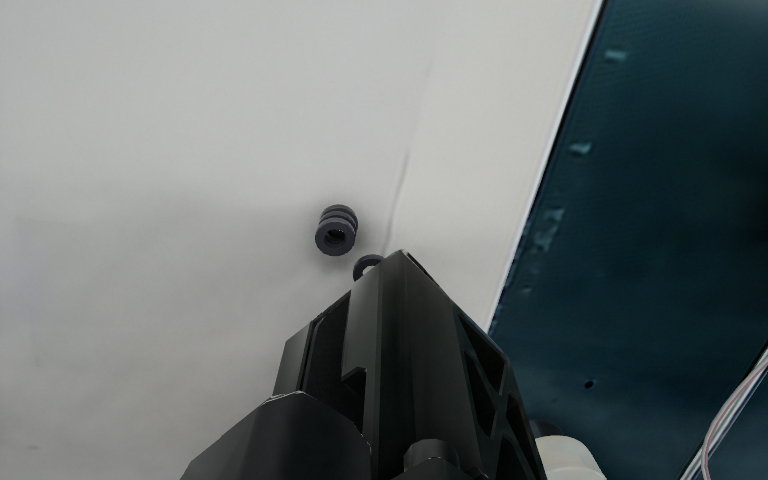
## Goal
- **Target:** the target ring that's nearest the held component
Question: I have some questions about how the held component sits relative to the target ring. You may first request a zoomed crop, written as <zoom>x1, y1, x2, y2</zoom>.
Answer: <zoom>270, 160, 440, 330</zoom>
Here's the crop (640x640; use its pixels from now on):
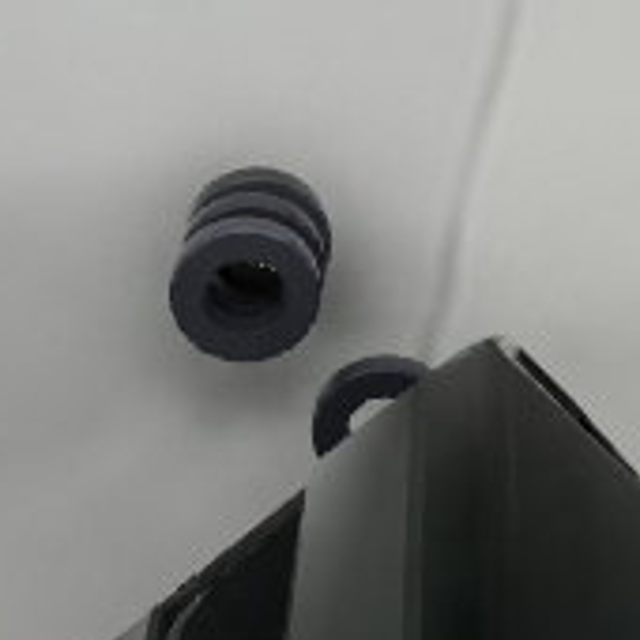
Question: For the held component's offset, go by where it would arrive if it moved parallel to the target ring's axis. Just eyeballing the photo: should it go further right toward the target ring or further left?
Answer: It should go further left.
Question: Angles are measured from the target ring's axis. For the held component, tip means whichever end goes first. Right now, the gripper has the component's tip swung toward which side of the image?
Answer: Right
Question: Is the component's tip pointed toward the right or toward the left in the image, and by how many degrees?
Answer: Toward the right, 5°
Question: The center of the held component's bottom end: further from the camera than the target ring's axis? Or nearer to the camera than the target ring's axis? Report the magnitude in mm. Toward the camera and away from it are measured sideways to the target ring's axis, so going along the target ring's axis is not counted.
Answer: 8.4 mm further
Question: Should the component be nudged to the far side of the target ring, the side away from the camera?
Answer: No
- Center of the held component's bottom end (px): [387, 418]
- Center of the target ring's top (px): [245, 298]
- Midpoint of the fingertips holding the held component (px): [409, 439]
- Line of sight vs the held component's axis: 29°
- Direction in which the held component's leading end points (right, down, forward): [0.00, -0.43, 0.90]
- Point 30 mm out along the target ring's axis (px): [253, 573]
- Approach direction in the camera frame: [-0.10, -0.45, 0.89]
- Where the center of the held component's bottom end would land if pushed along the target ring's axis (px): [384, 402]
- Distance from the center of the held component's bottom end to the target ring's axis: 11.7 mm
